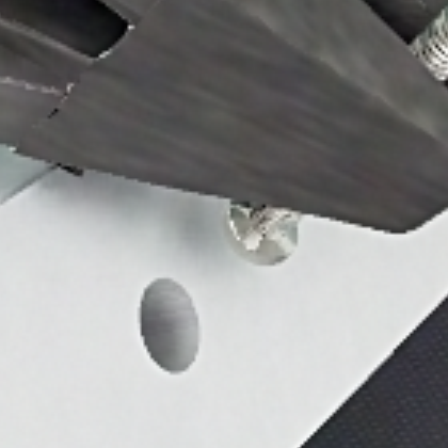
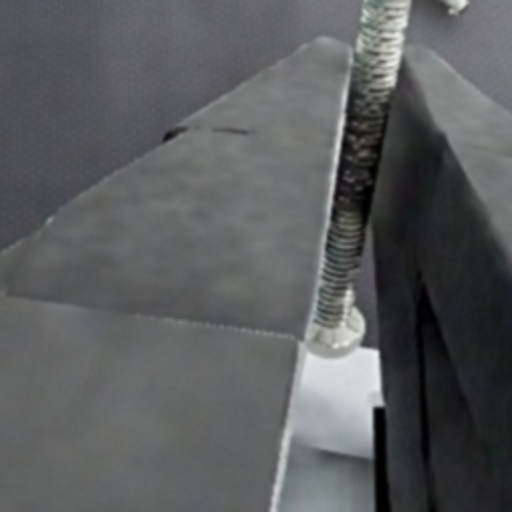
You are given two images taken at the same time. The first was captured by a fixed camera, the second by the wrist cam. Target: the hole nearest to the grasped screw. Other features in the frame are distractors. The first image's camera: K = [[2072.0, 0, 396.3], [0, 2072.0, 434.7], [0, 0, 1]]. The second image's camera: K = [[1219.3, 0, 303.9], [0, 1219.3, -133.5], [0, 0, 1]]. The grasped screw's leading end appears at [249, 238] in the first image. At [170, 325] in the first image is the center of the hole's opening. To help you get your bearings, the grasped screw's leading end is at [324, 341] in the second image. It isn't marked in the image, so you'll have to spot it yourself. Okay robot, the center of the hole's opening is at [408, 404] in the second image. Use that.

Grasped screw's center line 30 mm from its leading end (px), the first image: [443, 47]
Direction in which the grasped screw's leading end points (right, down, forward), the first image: [-0.55, 0.42, 0.73]
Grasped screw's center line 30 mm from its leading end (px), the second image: [375, 67]
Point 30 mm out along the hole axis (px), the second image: [440, 92]
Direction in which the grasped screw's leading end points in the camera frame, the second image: [-0.14, 0.93, 0.33]
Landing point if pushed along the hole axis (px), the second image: [318, 399]
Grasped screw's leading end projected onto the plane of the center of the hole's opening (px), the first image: [201, 248]
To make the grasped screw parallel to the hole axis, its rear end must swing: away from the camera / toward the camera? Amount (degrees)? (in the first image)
Away, 16 degrees
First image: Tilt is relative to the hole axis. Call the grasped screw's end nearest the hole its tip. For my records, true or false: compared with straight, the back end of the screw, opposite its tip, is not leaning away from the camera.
True
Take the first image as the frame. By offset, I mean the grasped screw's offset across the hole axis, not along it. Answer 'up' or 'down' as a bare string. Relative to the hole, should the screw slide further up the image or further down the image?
down
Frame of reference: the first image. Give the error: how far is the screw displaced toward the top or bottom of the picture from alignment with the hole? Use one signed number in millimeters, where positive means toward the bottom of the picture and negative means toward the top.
-6.0 mm
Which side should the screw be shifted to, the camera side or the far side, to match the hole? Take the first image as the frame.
The camera side, 6.7 mm.
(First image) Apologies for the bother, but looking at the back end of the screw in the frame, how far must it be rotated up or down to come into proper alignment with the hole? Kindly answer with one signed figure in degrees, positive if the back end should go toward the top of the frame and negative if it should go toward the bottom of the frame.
-21°
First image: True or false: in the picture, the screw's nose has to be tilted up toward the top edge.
True
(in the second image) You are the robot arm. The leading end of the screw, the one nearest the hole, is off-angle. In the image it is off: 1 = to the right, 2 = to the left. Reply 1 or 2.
2
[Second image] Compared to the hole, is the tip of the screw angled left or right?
Left.
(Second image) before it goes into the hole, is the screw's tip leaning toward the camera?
no
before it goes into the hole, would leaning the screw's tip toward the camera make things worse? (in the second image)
no
